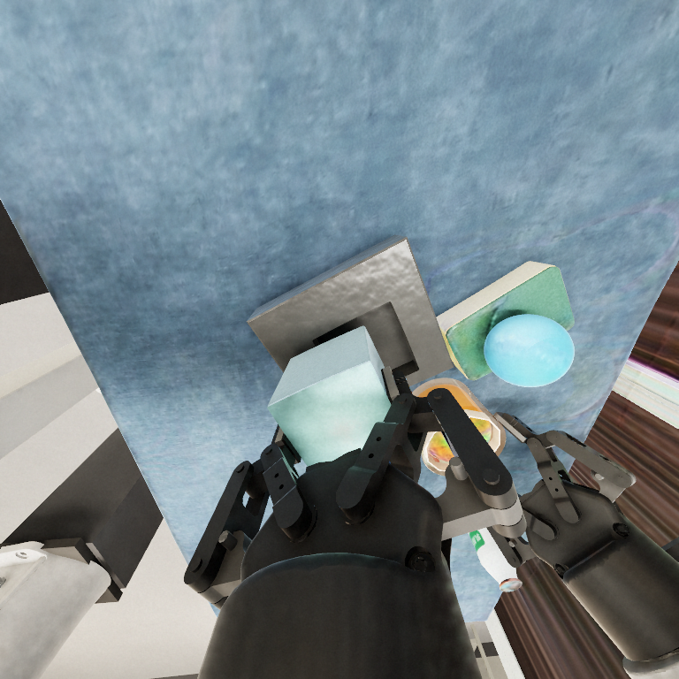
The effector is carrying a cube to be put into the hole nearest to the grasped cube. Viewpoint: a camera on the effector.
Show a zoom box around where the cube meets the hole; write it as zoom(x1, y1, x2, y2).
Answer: zoom(220, 220, 510, 510)
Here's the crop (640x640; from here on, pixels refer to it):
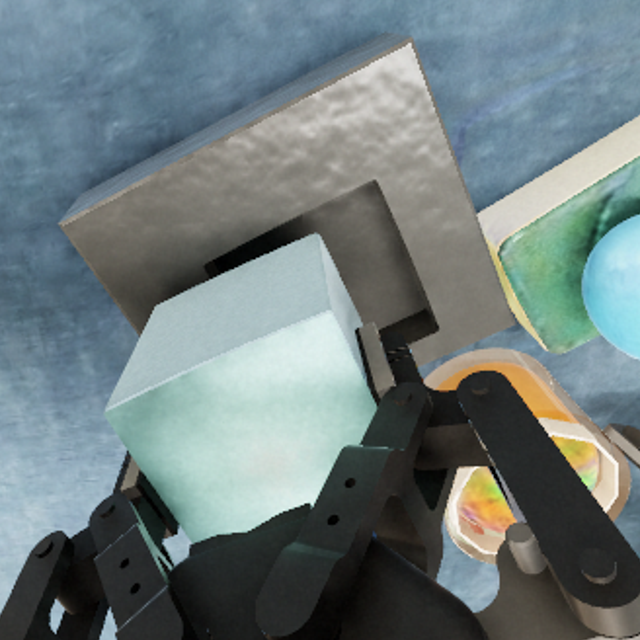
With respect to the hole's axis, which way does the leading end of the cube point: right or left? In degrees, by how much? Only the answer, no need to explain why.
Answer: Right, 4°
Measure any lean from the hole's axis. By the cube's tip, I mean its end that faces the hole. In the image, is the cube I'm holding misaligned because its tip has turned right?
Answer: Yes
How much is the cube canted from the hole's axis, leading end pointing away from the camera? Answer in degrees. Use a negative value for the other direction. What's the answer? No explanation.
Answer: 4
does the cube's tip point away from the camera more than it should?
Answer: yes
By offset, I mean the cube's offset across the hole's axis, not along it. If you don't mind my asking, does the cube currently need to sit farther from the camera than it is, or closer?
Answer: closer
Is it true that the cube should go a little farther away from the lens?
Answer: No
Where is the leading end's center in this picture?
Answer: (274,341)
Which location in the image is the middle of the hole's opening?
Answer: (326,298)
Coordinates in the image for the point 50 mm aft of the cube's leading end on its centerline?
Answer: (272,419)
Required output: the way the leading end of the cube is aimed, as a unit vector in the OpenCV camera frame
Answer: [0.03, -0.37, 0.93]
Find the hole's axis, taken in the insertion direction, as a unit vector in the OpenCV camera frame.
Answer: [-0.06, -0.42, 0.91]
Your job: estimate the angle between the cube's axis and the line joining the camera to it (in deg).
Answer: 30°
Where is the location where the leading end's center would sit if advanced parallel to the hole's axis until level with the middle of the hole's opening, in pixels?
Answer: (271,325)
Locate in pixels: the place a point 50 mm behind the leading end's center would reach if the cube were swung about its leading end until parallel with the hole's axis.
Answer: (285,426)
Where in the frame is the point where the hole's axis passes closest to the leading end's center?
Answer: (331,313)
